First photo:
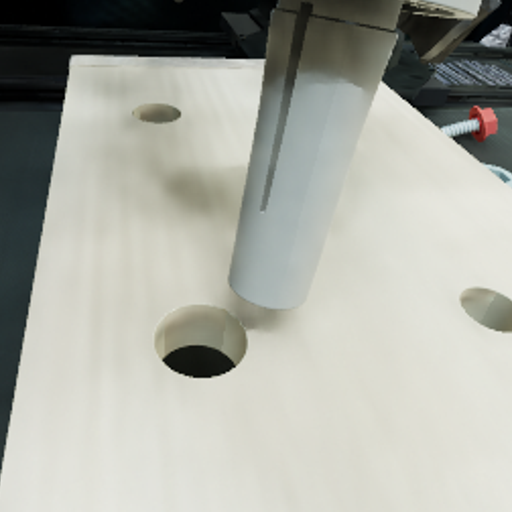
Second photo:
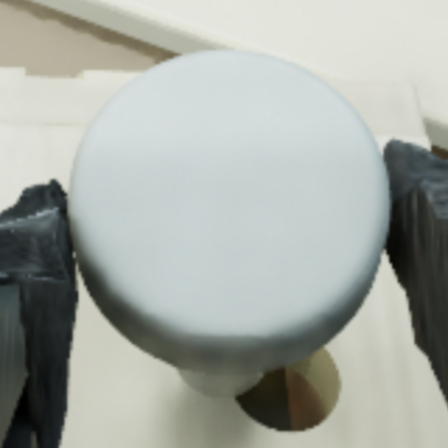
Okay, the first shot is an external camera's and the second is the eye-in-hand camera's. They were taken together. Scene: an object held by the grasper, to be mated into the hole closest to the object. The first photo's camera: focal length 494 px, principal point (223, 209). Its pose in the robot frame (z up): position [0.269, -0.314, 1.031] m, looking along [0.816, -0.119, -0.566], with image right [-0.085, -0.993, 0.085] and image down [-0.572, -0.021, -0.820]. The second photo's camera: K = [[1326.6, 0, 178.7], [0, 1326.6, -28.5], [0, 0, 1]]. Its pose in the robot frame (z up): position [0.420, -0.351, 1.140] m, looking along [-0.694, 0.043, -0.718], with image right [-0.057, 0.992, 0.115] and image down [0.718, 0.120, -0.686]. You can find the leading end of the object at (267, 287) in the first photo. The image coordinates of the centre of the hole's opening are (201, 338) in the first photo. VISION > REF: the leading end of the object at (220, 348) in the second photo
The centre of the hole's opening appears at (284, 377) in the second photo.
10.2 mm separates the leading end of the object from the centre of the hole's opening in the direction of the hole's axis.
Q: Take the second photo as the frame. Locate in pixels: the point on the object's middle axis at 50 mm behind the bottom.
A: (228, 206)
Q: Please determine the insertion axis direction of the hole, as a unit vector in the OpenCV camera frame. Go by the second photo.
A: [-0.11, 0.69, 0.72]
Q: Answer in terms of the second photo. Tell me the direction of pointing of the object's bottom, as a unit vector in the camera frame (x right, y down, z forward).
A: [0.01, 0.54, 0.84]
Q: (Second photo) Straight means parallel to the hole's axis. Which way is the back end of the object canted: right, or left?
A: It's canted left.
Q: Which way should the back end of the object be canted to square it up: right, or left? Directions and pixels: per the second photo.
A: It should be canted right.
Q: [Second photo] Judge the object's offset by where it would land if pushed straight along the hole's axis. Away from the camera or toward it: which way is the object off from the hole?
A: toward
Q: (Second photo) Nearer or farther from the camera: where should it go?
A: farther
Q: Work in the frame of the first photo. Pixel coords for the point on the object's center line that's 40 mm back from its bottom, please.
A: (328, 41)
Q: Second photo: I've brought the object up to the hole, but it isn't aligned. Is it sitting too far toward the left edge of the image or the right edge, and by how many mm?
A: The left edge, 9.8 mm
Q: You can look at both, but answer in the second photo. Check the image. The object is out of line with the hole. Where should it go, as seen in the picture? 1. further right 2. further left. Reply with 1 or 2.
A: 1
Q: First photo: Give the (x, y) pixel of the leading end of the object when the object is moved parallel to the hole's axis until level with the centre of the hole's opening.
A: (259, 328)
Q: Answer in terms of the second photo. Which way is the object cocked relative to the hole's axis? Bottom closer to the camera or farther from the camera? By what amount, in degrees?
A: Farther, 13 deg
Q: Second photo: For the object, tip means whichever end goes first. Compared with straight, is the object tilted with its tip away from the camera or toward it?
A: It's tilted with its tip away from the camera.
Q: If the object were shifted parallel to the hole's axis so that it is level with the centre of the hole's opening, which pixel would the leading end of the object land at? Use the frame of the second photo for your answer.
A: (211, 382)
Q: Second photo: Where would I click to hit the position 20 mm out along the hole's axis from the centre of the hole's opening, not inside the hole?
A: (310, 308)
